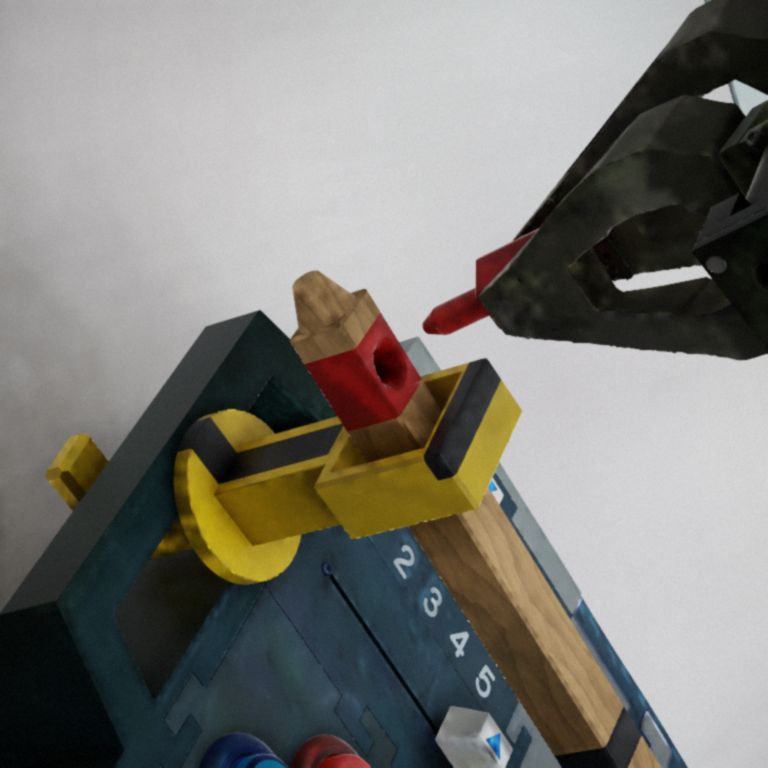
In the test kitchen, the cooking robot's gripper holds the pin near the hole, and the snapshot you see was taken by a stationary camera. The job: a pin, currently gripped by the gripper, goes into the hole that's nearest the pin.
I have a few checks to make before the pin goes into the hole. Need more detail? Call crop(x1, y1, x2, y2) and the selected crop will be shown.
crop(300, 230, 550, 480)
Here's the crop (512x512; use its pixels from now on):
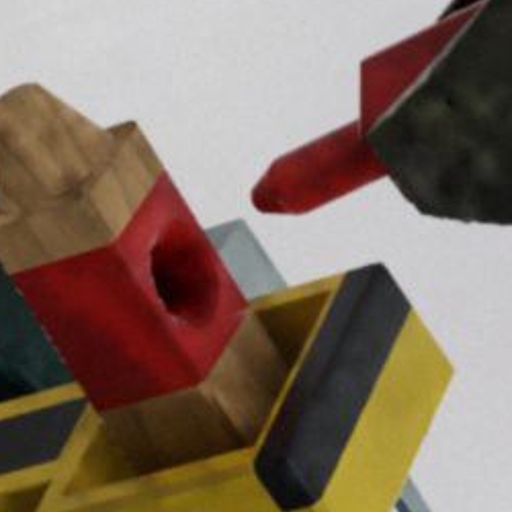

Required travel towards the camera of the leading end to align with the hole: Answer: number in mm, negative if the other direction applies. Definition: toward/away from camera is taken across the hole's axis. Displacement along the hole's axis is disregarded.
-3.0

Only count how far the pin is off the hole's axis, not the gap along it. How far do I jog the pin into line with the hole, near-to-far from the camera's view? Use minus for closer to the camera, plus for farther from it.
+3.0 mm

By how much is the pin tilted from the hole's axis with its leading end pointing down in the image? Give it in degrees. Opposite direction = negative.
7

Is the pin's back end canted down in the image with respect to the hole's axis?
No

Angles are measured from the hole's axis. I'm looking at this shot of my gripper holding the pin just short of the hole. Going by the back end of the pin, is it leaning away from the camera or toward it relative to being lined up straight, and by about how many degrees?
Toward the camera, 3°

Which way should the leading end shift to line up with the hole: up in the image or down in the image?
Down

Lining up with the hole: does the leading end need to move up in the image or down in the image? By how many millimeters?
Down, 5.5 mm
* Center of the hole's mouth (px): (185, 274)
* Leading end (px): (258, 200)
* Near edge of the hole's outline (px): (157, 282)
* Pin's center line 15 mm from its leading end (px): (358, 153)
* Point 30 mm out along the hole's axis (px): (400, 210)
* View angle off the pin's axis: 53 deg
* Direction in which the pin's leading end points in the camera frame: [-0.71, 0.33, 0.62]
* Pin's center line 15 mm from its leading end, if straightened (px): (368, 167)
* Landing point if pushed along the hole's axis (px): (156, 232)
